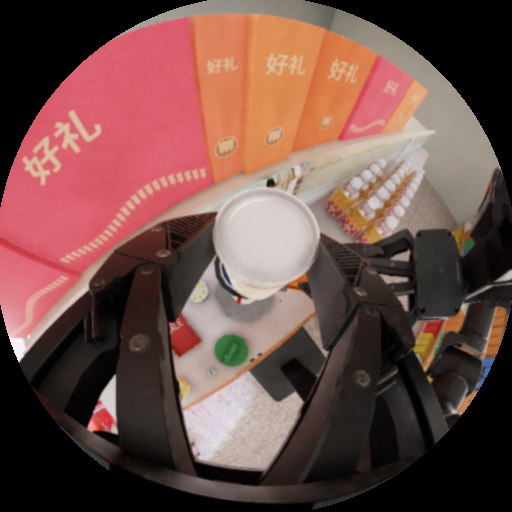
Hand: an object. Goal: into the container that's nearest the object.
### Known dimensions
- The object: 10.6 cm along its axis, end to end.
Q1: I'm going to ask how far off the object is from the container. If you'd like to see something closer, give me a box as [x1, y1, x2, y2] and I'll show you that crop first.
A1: [210, 210, 350, 350]
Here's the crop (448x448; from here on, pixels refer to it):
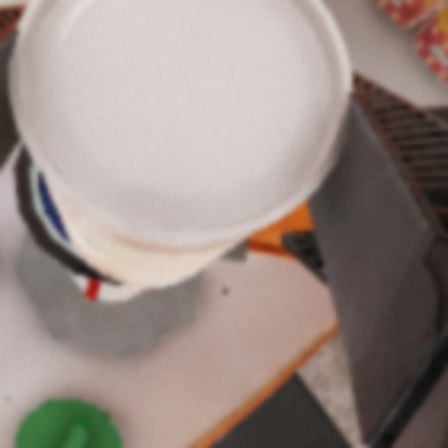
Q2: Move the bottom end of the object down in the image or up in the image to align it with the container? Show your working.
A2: Lower end at [147, 199], container at [121, 175]
Gap along the axis ≈ 5.7 mm
Pushed straight in, it lands at [146, 203]
Its miss has a component of 27.3 px down in the image
Scale that way ≈ 2.71 px/mm
Offset = 27.3 / 2.71 = 10.1 mm
Final answer: up
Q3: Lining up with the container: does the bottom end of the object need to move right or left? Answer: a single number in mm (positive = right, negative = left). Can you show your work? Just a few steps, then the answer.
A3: Lower end at [147, 199], container at [121, 175]
Gap along the axis ≈ 5.7 mm
Pushed straight in, it lands at [146, 203]
Its miss has a component of 25.3 px right
Scale that way ≈ 2.78 px/mm
Offset = 25.3 / 2.78 = 9.1 mm
Final answer: -9.1
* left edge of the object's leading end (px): [59, 198]
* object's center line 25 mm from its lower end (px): [152, 181]
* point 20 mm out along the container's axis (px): [123, 159]
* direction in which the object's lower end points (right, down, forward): [-0.06, 0.31, 0.95]
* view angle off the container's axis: 15 degrees
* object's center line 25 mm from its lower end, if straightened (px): [153, 182]
